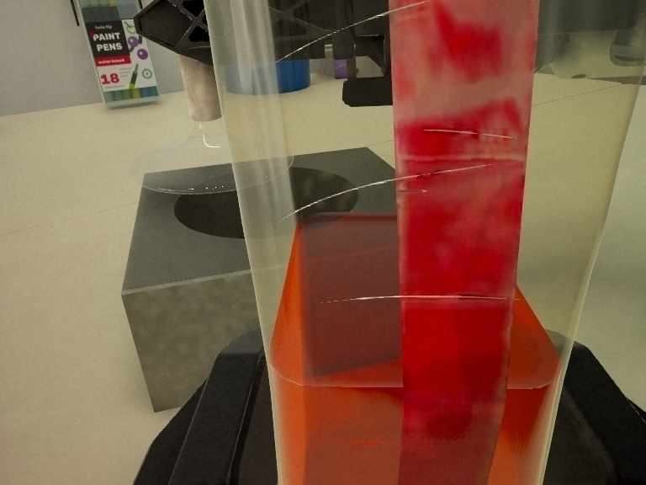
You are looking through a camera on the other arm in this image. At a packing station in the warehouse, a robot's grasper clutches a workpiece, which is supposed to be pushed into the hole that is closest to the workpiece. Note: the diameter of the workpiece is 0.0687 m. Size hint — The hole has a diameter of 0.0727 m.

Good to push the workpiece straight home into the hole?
No. Swing the workpiece's top 2 degrees away from the camera, pivoting on its leading end. Move the workpiece 20 mm right and 24 mm towards the camera. Then slide it straight in.
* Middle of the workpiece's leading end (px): (213, 162)
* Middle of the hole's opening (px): (267, 196)
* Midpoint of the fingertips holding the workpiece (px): (149, 22)
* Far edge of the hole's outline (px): (260, 168)
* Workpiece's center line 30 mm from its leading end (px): (203, 90)
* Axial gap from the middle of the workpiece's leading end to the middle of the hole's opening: 9 mm
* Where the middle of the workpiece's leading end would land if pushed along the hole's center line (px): (216, 181)
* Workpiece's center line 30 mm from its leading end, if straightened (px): (202, 90)
